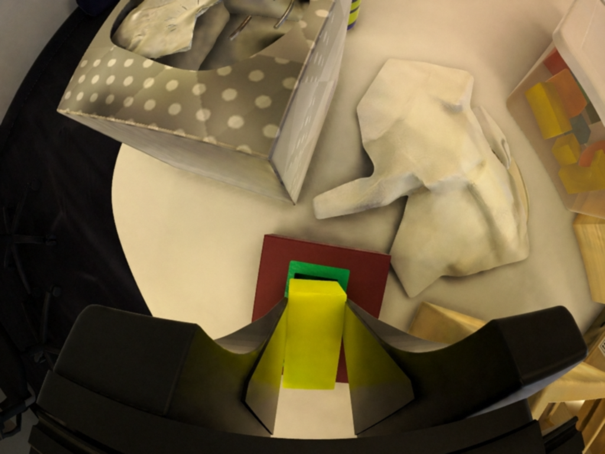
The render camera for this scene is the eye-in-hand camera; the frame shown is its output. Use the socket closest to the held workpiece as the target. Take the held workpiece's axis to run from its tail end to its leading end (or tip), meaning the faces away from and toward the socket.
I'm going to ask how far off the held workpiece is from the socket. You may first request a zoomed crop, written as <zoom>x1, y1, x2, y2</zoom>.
<zoom>220, 230, 370, 380</zoom>
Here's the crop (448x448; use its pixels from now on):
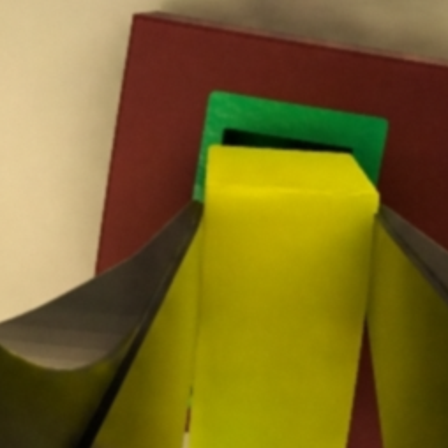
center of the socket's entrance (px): [269, 271]
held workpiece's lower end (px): [269, 281]
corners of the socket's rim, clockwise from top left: [222, 126], [365, 150], [313, 398], [180, 378]
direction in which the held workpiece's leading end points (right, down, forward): [-0.03, -0.02, 1.00]
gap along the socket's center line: 5.3 mm
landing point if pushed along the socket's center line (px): [268, 273]
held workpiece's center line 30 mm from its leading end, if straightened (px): [269, 339]
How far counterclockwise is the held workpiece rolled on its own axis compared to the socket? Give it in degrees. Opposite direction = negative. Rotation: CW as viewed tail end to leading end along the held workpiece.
5
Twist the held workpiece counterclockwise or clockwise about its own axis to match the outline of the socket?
clockwise
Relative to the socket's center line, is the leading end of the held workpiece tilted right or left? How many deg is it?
left, 3°
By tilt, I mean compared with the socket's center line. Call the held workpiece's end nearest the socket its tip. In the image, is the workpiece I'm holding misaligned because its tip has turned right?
No
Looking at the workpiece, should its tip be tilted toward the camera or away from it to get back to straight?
away
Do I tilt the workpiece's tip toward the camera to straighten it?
No.
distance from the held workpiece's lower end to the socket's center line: 0.5 mm
